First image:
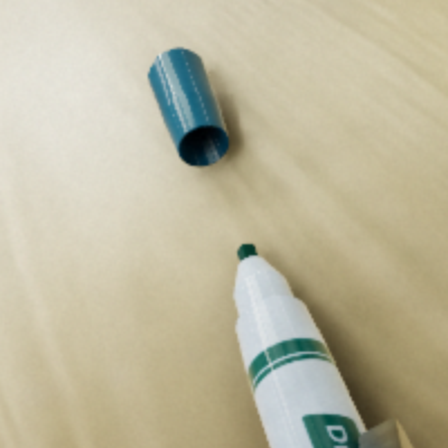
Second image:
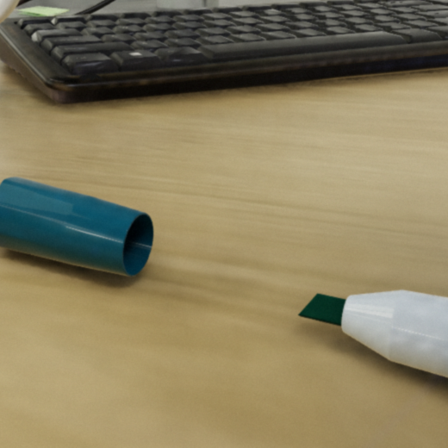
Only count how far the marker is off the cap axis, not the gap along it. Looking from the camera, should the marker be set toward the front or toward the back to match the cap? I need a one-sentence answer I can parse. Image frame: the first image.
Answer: It should be set toward the front.

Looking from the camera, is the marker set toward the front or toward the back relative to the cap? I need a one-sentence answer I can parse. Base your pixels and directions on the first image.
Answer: It is set toward the back.

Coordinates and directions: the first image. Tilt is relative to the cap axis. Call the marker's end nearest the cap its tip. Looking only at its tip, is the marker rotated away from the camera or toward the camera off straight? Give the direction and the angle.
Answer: Away from the camera, 3°

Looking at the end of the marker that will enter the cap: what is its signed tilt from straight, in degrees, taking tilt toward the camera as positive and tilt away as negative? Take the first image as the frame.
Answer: -3°

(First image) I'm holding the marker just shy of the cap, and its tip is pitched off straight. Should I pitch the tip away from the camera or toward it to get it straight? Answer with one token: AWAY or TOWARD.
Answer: TOWARD
